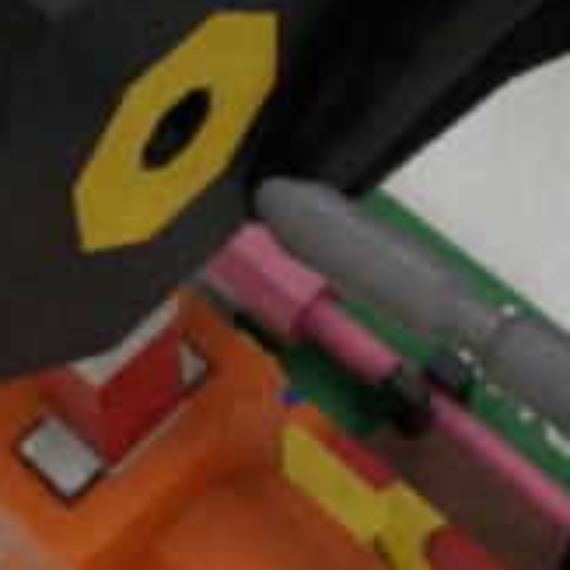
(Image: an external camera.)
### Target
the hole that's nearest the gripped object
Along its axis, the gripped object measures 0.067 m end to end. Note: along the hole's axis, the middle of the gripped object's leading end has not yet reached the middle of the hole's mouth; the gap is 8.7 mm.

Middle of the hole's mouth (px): x=178, y=131
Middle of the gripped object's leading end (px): x=262, y=192
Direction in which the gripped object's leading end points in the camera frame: [-0.73, -0.45, 0.51]
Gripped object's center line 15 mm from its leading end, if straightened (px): x=419, y=314
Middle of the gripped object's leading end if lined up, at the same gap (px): x=262, y=196
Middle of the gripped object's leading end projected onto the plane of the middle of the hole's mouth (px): x=178, y=127
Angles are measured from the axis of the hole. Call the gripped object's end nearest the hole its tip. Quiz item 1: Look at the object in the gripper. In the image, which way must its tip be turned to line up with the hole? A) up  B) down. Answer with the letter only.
A
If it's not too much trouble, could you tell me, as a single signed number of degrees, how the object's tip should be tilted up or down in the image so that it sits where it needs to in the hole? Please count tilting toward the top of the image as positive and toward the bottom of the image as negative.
+5°
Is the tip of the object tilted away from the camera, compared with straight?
Yes
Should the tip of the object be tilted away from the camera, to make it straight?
No
